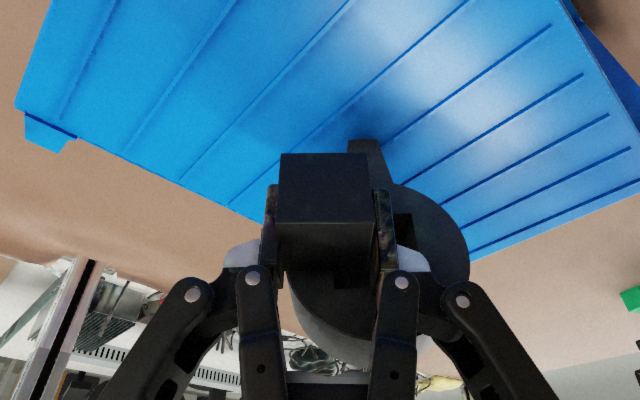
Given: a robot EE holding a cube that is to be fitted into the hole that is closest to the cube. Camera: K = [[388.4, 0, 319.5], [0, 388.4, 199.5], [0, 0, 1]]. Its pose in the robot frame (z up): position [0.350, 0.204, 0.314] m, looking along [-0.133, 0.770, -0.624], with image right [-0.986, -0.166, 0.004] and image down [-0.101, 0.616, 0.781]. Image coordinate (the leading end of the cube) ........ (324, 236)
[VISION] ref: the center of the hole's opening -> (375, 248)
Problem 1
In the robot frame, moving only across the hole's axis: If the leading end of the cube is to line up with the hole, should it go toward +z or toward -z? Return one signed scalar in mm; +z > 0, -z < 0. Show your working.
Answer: Move to the right ≈ 22.7 mm, along [-0.98, -0.20, 0.09]
Move away from the viewer ≈ -3.9 mm, along [-0.08, -0.02, -1.00]
z: 22.7 × 0.09 + -3.9 × -1.0 = 5.9 mm
=> 5.9

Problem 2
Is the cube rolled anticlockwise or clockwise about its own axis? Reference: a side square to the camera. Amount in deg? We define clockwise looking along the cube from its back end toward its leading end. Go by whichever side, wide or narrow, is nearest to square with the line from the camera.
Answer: 1 degree anticlockwise

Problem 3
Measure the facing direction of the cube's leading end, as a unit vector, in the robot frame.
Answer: [-0.18, 0.98, 0.00]

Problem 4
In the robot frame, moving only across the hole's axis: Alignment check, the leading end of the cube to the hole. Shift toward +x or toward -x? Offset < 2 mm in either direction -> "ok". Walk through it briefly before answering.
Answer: Move to the right ≈ 22.7 mm, along [-0.98, -0.20, 0.09]
Move away from the viewer ≈ -3.9 mm, along [-0.08, -0.02, -1.00]
x: 22.7 × -0.98 + -3.9 × -0.08 = -21.9 mm
=> -x

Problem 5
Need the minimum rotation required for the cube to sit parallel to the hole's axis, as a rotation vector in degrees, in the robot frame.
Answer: [0, 0, 2]

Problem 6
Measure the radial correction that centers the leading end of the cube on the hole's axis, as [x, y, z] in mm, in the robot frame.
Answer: [-21.9, -4.5, 5.8]

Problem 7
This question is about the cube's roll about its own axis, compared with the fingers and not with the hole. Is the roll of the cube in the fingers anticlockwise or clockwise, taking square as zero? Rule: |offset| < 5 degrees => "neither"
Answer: neither

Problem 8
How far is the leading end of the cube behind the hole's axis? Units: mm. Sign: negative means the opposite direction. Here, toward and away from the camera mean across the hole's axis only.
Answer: 3.9

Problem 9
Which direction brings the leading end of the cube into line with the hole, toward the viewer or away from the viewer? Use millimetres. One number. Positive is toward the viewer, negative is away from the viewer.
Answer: 3.9

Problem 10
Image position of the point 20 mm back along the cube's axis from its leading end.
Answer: (324, 209)

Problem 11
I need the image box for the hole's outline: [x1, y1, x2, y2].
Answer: [331, 213, 425, 289]

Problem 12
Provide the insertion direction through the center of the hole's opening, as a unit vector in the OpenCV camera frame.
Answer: [0.04, 0.62, 0.78]

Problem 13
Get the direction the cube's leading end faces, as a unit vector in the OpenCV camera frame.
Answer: [0.01, 0.63, 0.78]

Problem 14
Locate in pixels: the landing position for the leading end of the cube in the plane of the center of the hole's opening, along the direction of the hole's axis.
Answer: (324, 238)

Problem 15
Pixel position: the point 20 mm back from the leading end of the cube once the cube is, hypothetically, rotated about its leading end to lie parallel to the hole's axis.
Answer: (323, 209)
